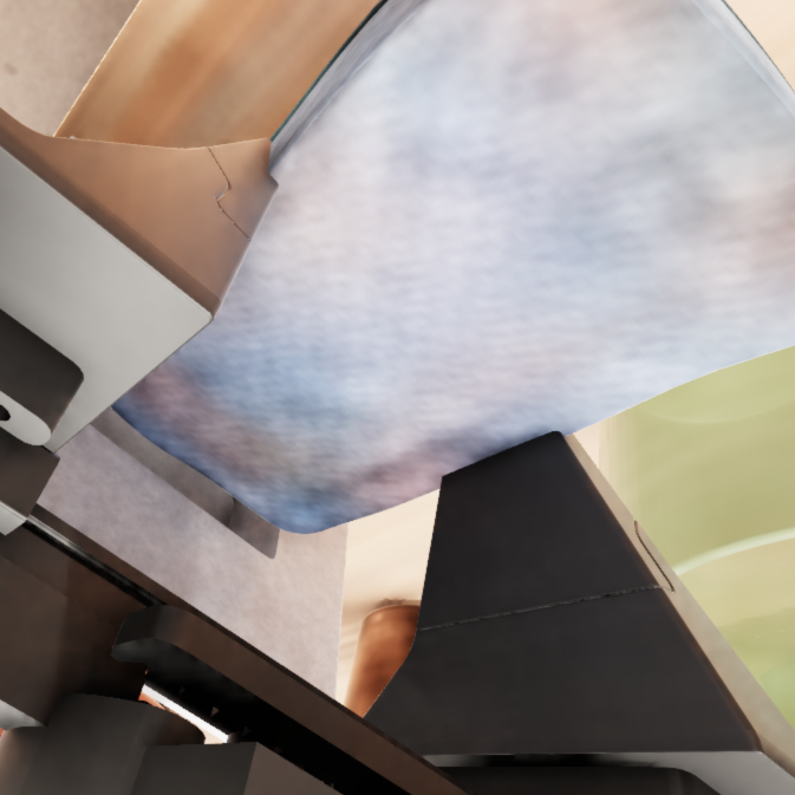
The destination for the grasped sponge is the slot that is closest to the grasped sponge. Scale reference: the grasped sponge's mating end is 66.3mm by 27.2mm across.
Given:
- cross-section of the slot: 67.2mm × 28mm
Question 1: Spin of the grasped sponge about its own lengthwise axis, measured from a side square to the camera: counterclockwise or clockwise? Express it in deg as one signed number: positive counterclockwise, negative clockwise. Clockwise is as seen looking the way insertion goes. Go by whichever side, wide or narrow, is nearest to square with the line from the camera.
25.7
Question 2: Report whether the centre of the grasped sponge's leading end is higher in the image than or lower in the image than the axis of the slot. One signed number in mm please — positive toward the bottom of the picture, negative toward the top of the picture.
-0.1
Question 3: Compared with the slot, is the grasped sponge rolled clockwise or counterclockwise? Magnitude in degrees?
clockwise, 2.0 degrees
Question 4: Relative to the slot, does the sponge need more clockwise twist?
No.
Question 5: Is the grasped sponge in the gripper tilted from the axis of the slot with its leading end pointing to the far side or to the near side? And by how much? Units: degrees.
far side, 6.2 degrees
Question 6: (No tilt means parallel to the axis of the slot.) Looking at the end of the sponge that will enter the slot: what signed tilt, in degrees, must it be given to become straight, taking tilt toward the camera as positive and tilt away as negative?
6.2°
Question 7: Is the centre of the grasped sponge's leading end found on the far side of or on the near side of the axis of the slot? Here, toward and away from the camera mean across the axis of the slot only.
far side
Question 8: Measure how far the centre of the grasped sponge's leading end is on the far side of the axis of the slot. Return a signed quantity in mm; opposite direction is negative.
4.3
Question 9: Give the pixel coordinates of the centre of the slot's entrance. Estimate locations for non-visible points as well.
[181, 435]
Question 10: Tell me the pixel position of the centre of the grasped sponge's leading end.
[199, 424]
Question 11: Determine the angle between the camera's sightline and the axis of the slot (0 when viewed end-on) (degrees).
49.3 degrees
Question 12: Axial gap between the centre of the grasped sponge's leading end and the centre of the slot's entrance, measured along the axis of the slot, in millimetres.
2.5 mm
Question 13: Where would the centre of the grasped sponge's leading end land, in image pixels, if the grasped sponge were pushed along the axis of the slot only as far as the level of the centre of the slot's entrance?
[191, 429]
